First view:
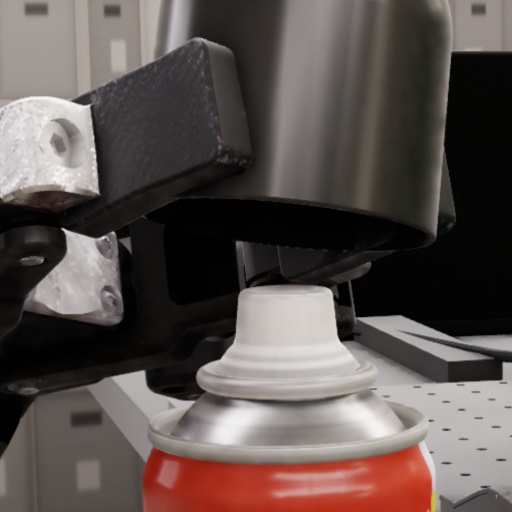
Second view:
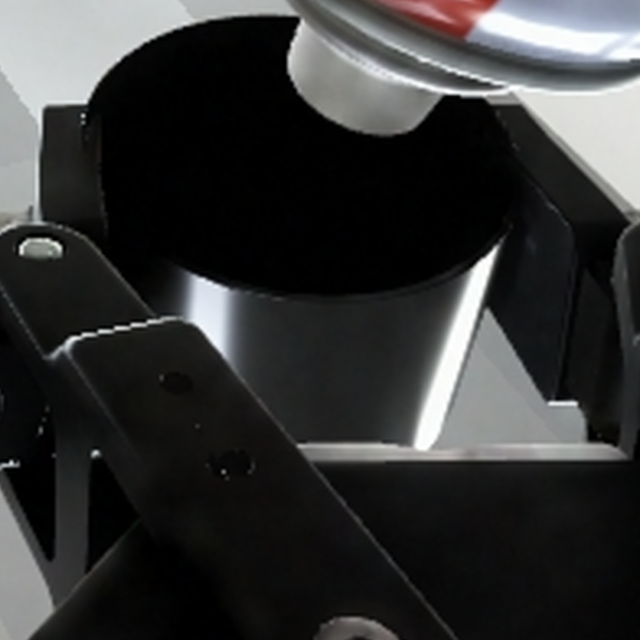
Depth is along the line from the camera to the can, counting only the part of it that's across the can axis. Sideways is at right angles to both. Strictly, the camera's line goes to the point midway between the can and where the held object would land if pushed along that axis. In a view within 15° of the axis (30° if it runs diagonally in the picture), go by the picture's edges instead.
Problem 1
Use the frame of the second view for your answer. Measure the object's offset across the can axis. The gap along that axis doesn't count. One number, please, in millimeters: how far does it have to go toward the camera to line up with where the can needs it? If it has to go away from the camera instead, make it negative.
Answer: +0.9 mm
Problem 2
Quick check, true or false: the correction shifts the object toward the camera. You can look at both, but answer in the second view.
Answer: True
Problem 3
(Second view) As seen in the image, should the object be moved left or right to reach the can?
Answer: Right
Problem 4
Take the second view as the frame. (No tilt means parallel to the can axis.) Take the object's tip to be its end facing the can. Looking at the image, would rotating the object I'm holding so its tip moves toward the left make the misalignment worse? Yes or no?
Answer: Yes
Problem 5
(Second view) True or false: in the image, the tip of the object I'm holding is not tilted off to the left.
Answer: False
